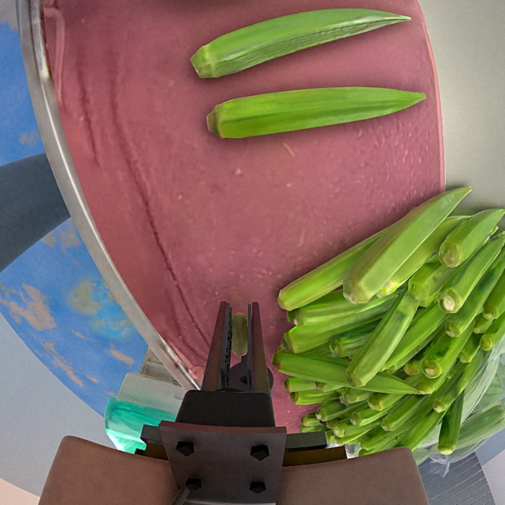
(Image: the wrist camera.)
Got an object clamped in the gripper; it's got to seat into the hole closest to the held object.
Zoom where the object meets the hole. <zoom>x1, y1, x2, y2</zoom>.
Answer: <zoom>200, 300, 310, 410</zoom>
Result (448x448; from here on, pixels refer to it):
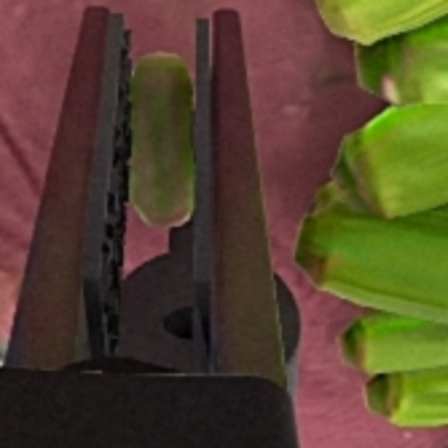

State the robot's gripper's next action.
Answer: Swing the object's tail end 13° toward the viewer, pivoting on its leading end. Move the object 0.0045 m to the right and 0.0077 m toward the viewer. Then push it straight in.

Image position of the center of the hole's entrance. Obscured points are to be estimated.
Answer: [201, 322]

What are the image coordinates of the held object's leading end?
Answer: [166, 217]

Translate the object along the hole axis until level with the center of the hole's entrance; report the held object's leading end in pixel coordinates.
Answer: [173, 290]

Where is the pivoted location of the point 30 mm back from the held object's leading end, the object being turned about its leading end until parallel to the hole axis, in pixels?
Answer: [154, 96]
